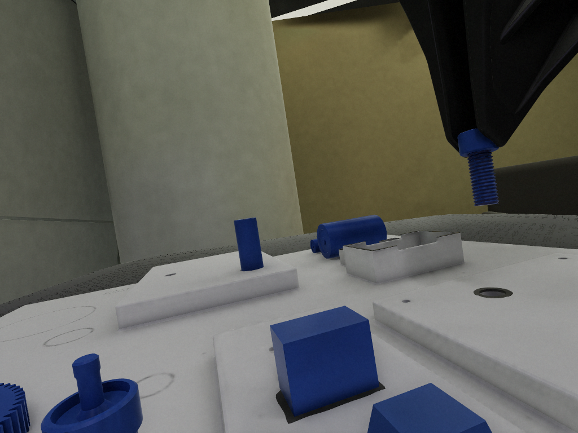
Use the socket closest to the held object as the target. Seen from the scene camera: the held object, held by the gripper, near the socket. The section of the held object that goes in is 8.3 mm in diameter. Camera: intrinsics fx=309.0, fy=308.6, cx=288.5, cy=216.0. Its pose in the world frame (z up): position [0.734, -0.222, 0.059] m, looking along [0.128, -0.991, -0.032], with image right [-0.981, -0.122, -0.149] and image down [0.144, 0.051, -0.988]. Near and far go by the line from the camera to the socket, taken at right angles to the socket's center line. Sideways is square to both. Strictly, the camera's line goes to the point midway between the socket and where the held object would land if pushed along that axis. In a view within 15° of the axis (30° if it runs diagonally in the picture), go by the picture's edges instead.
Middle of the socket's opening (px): x=492, y=292
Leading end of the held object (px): x=486, y=204
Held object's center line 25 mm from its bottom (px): x=477, y=139
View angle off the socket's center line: 72 deg
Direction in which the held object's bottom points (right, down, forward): [0.10, 0.99, -0.06]
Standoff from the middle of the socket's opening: 34.0 mm
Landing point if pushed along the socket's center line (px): x=498, y=293
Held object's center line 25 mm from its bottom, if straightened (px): x=477, y=138
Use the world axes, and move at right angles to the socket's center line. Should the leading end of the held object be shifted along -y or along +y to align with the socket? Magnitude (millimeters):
-y, 1.9 mm
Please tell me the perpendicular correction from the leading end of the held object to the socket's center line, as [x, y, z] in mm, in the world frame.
[1.1, -1.9, 0.0]
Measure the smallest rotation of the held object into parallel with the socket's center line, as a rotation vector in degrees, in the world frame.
[-5, 2, 0]
